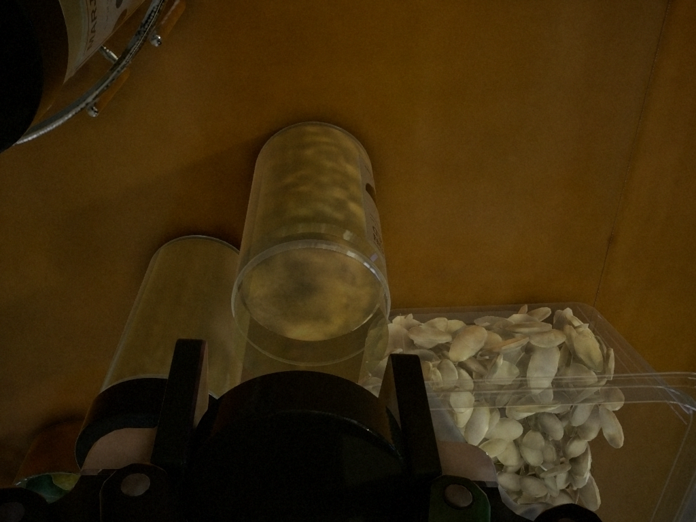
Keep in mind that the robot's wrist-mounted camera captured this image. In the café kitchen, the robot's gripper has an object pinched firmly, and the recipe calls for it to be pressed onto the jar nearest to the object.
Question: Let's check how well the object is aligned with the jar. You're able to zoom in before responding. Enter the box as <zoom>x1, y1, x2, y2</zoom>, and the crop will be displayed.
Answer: <zoom>70, 92, 500, 522</zoom>
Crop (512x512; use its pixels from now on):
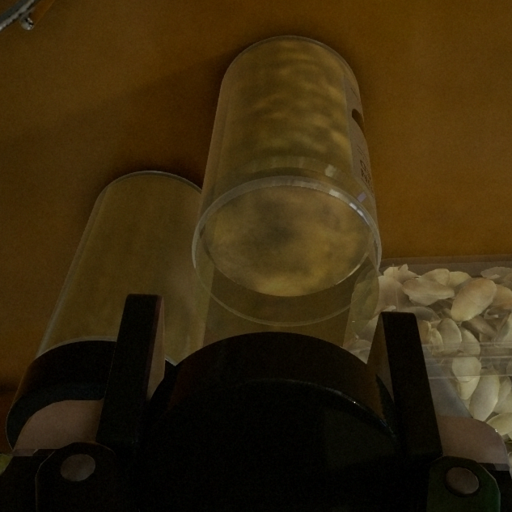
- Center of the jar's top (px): [286, 294]
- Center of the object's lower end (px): [272, 434]
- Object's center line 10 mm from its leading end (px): [270, 477]
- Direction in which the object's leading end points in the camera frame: [-0.05, -0.43, 0.90]
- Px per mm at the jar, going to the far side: 3.5
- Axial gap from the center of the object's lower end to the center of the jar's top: 33.3 mm
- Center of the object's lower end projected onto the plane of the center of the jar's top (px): [278, 304]
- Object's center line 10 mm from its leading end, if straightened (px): [269, 484]

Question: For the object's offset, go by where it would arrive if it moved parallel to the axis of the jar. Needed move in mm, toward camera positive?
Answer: 2.8 mm

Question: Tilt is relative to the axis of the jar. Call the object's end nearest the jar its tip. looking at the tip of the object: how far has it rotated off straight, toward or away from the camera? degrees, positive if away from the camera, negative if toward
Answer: +10°

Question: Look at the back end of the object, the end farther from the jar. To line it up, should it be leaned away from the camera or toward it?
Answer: Away
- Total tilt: 10°
